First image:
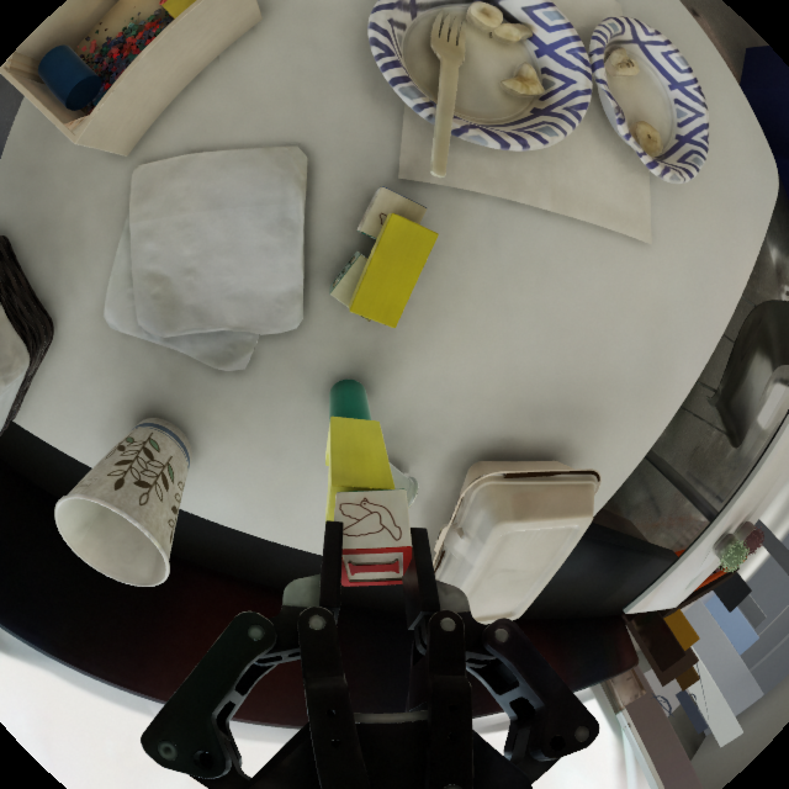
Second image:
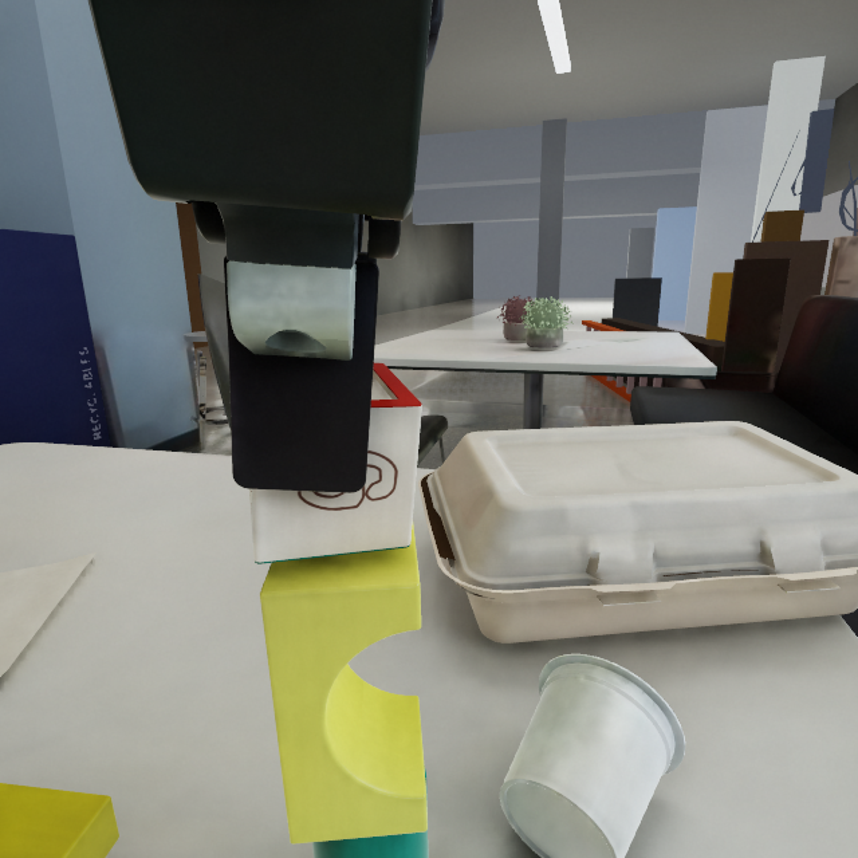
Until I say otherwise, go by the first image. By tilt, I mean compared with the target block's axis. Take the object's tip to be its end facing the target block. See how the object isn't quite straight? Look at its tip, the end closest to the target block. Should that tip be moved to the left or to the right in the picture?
Left

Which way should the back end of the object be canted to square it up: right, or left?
It should be canted right.

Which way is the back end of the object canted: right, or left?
It's canted left.

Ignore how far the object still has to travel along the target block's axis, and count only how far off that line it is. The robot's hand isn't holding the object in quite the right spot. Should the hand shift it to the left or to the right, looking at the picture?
It should shift it to the left.

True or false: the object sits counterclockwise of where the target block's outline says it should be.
True.

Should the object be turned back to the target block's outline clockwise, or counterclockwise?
clockwise

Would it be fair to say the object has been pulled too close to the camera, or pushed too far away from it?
pulled

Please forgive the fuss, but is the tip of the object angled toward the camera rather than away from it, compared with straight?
Yes

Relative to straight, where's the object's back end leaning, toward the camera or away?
It's leaning away from the camera.

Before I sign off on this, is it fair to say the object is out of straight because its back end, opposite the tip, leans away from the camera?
Yes
